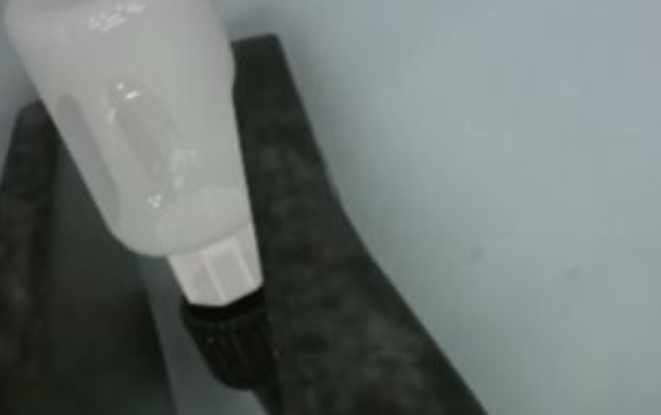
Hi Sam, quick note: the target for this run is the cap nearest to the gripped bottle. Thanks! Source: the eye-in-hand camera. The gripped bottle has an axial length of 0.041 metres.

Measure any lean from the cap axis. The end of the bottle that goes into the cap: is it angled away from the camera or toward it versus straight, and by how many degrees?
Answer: Away from the camera, 3°
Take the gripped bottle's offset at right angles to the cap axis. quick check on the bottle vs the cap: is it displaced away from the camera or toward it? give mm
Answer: toward the camera, 6.3 mm
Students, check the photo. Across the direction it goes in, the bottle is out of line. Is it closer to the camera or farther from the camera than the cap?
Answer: Closer
